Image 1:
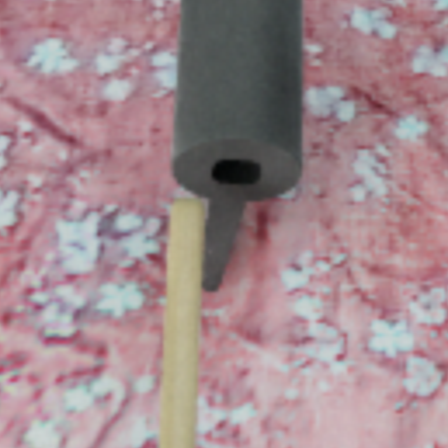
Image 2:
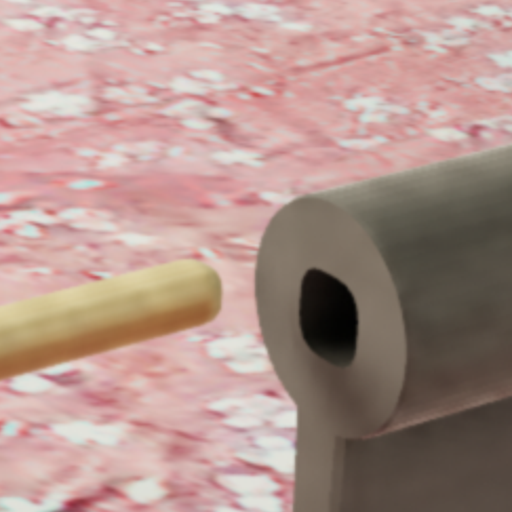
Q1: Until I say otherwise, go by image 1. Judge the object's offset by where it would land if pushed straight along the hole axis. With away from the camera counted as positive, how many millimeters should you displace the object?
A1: 2.5 mm
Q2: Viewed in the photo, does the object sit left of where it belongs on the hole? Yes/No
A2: Yes
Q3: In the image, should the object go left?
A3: No
